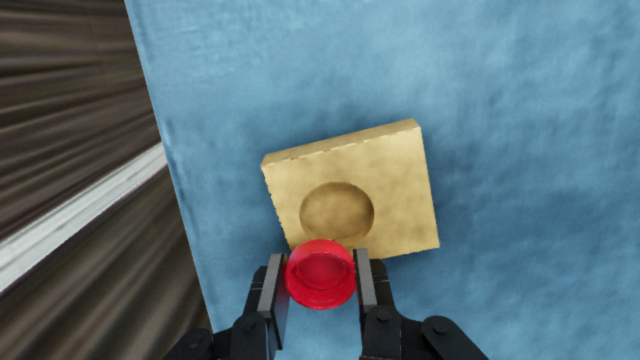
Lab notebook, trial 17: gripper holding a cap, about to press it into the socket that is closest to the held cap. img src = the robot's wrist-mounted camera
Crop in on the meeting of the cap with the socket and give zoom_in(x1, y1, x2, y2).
zoom_in(240, 140, 450, 350)
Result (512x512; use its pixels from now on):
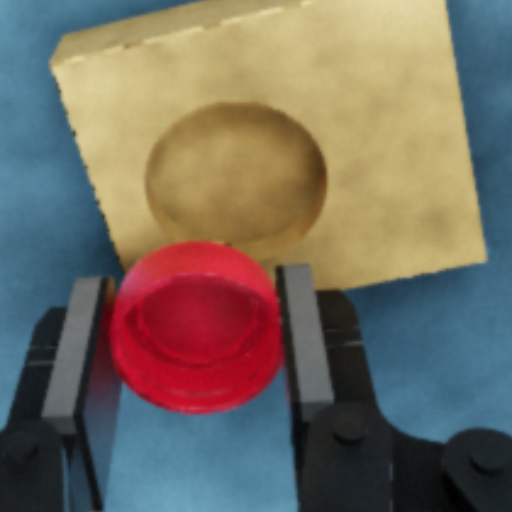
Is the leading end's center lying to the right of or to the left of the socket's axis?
left
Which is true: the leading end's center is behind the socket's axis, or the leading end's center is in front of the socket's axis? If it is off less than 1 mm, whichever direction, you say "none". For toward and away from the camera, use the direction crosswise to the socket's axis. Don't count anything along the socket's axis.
behind
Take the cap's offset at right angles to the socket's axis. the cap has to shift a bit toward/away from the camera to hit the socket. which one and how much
toward, 23 mm
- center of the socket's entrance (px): (235, 185)
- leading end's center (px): (197, 306)
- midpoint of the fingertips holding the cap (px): (197, 329)
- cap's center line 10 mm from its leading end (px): (197, 339)
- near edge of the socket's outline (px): (237, 101)
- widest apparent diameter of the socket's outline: 183 px
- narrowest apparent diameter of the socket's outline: 161 px
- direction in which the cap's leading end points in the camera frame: [0.01, -0.40, 0.91]
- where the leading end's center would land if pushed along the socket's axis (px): (198, 284)
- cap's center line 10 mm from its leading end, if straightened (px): (196, 339)
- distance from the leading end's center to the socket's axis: 0.024 m
